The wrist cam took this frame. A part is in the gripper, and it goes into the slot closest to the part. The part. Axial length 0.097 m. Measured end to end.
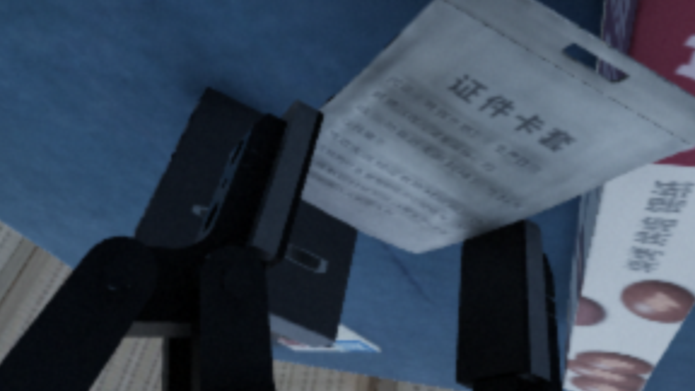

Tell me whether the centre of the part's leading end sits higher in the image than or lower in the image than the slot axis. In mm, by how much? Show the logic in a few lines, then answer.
Leading end at (339, 216), slot at (261, 238)
Gap along the axis ≈ 87.7 mm
Pushed straight in, it lands at (241, 280)
Its miss has a component of 43.7 px down in the image
Scale that way ≈ 2.39 px/mm
Offset = 43.7 / 2.39 = 18.3 mm
So: Lower, 18.3 mm
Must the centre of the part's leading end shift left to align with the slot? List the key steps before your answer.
Leading end at (339, 216), slot at (261, 238)
Gap along the axis ≈ 87.7 mm
Pushed straight in, it lands at (241, 280)
Its miss has a component of 17.2 px left
Scale that way ≈ 2.2 px/mm
Offset = 17.2 / 2.2 = 7.8 mm
So: No
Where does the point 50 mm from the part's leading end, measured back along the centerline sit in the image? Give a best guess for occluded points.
(440, 154)
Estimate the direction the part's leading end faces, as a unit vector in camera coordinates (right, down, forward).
[-0.42, 0.51, 0.76]
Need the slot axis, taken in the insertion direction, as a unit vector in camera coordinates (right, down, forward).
[-0.42, 0.52, 0.74]
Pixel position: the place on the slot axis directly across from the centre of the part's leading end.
(358, 164)
